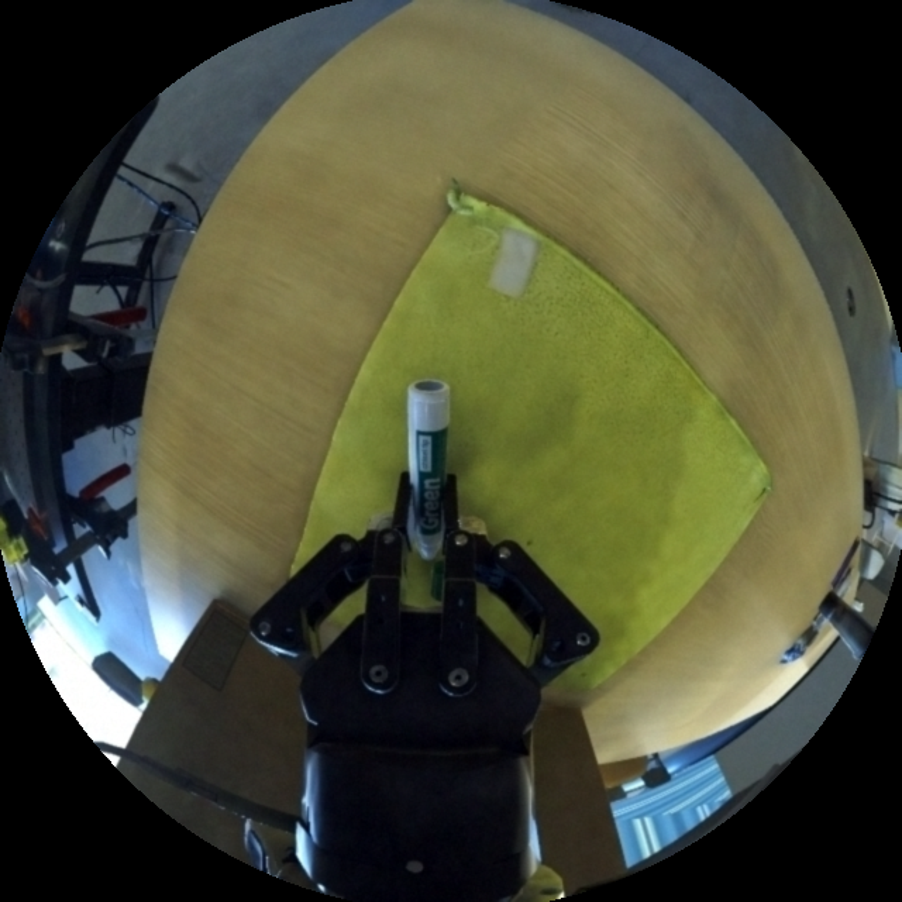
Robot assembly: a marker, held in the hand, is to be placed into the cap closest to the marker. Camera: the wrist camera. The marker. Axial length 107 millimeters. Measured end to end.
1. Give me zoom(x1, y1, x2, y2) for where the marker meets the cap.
zoom(340, 460, 490, 610)
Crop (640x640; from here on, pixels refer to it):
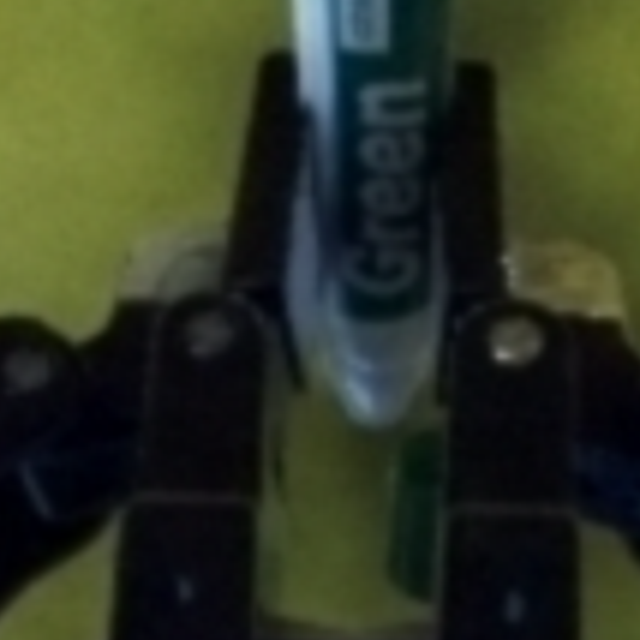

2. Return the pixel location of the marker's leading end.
[376, 406]

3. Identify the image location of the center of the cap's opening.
[445, 459]

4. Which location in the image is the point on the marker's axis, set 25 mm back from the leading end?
[375, 286]

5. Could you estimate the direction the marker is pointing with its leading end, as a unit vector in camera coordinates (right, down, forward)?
[-0.04, 0.85, 0.53]

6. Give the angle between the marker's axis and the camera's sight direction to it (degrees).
39.4

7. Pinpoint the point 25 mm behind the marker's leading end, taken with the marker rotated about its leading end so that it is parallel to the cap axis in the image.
[375, 260]

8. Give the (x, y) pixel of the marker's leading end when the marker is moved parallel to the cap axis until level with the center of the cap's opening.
[376, 467]

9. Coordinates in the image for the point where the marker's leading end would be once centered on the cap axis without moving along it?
[447, 398]

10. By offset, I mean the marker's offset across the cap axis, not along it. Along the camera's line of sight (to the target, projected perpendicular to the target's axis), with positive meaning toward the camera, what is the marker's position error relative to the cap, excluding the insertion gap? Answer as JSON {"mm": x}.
{"mm": 2.2}

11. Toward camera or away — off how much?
2.2 mm toward the camera.

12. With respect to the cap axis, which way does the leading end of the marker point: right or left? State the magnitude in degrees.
0.4° left

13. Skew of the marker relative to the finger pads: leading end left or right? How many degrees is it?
0.1° left

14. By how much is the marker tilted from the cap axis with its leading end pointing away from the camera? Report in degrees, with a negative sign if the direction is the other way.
12.9

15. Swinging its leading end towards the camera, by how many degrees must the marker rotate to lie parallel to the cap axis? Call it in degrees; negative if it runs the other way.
12.9
